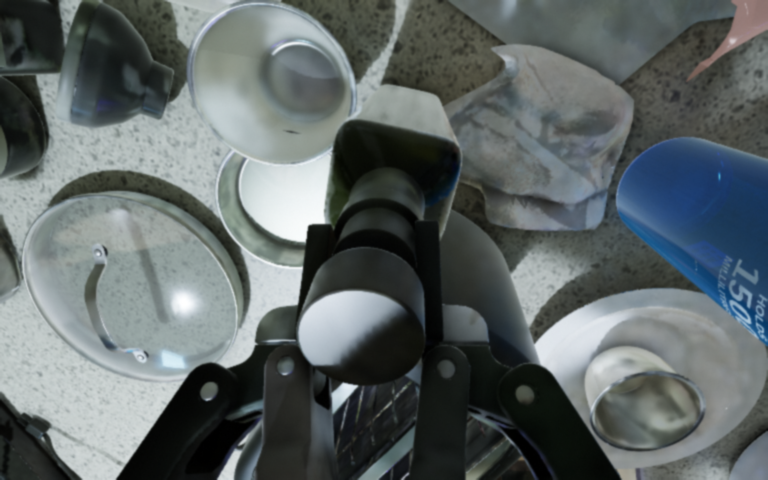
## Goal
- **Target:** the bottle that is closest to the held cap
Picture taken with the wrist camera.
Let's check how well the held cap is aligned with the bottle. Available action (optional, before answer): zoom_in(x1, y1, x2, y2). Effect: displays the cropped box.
zoom_in(270, 200, 440, 370)
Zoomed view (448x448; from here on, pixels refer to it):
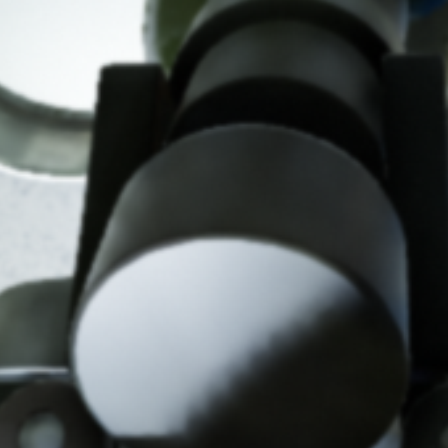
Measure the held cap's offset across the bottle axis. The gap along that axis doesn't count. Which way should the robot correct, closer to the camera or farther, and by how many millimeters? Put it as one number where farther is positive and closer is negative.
-3.5 mm
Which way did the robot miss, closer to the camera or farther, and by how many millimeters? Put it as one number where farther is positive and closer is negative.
+3.5 mm
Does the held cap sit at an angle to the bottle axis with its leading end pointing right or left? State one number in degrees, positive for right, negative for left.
-1
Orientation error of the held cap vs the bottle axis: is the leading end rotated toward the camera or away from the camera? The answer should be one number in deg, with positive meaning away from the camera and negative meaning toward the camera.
-4
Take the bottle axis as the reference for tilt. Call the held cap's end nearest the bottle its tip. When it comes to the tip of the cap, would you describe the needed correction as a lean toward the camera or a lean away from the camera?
Away
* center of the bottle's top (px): (272, 182)
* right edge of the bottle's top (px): (385, 206)
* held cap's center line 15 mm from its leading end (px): (242, 342)
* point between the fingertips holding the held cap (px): (281, 97)
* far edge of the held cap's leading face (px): (235, 351)
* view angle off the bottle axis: 29°
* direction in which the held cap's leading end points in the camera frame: [0.07, -0.49, 0.87]
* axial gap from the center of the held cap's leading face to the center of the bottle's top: 7.2 mm
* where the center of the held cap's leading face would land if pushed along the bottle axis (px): (266, 209)
